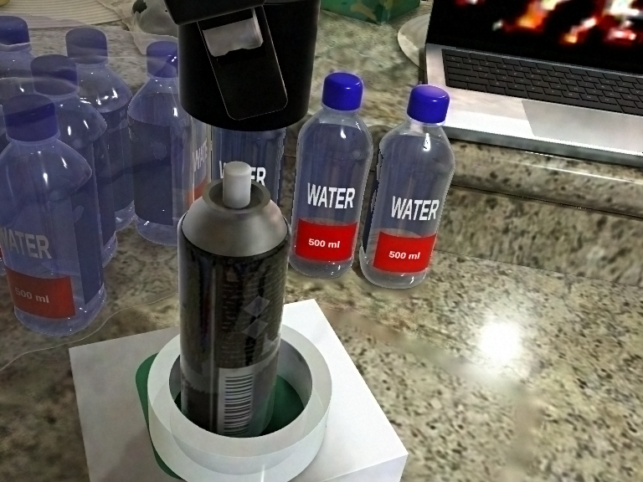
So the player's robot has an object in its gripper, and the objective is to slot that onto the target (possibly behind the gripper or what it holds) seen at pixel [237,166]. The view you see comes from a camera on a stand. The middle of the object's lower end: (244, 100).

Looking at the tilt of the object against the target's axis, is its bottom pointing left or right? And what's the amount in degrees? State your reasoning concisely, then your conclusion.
Bottom at (244, 100)
10 mm back along its center line: (245, 77)
If it were straight, that would be at (245, 76)
The difference has a component of 0.1 px right
At about 2.59 px/mm, that's 0.1 / 2.59 = 0.0 mm
Its rear end leans asin(0.0 / 10) = 0° that way
Final answer: 0°
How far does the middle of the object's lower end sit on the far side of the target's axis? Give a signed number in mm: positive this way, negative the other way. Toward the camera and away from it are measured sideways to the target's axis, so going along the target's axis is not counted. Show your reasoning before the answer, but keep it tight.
Bottom at (244, 100), target at (237, 166)
Gap along the axis ≈ 30.0 mm
Pushed straight on, it lands at (241, 166)
Its miss has a component of 0.9 px farther from the camera
Scale that way ≈ 1.17 px/mm
Offset = 0.9 / 1.17 = 0.8 mm
Final answer: +0.8
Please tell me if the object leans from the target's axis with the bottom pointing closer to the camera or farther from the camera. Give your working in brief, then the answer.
If it were straight, the object would be seen about 66° from end-on
It's seen about 64° from end-on
Its rear end leans 66 - 64 = 2° closer to the camera, so its bottom points farther from the camera
Final answer: farther
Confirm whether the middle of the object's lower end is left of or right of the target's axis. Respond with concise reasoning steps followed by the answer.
Bottom at (244, 100), target at (237, 166)
Gap along the axis ≈ 30.0 mm
Pushed straight on, it lands at (241, 166)
Its miss has a component of 4.0 px right
Scale that way ≈ 2.37 px/mm
Offset = 4.0 / 2.37 = 1.7 mm
Final answer: right
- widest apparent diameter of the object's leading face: 130 px
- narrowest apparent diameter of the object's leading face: 57 px
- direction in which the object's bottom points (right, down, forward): [-0.12, 0.78, 0.61]
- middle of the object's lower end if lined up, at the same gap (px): (240, 101)
